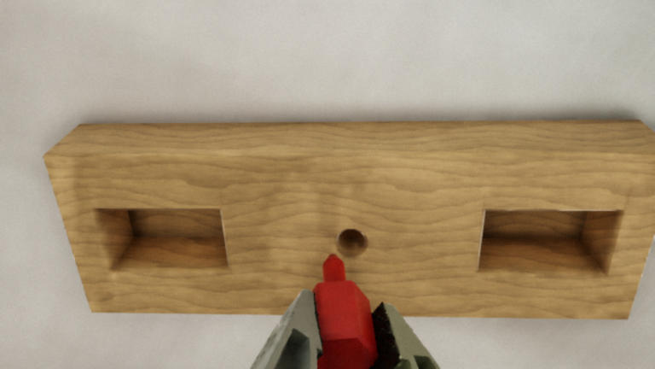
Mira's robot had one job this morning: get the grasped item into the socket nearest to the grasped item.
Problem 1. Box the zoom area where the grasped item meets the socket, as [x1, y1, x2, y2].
[270, 190, 400, 320]
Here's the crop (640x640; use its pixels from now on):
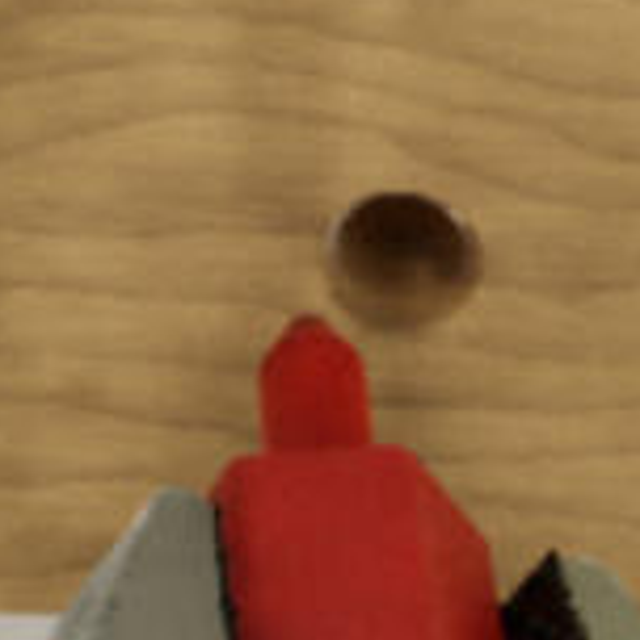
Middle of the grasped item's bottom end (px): [308, 331]
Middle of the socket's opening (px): [399, 262]
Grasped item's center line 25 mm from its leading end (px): [329, 589]
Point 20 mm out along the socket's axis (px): [395, 455]
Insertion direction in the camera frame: [0.05, -0.48, 0.87]
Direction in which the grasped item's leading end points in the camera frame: [-0.04, -0.47, 0.88]
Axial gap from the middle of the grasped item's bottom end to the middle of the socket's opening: 4 mm
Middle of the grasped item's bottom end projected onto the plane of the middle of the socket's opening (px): [310, 297]
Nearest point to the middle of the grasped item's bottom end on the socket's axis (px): [398, 296]

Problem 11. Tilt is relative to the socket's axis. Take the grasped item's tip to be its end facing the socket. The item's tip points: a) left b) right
a

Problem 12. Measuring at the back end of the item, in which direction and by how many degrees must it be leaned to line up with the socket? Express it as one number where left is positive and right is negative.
+5°

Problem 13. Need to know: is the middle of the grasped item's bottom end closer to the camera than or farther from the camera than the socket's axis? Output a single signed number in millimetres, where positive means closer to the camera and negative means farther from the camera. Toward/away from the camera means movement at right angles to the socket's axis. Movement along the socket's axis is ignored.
-3

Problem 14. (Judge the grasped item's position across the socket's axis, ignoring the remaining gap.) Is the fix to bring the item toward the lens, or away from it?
Toward the lens, 3 mm.

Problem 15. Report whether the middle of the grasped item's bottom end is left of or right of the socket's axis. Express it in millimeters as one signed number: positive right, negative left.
-6
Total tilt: 5 deg
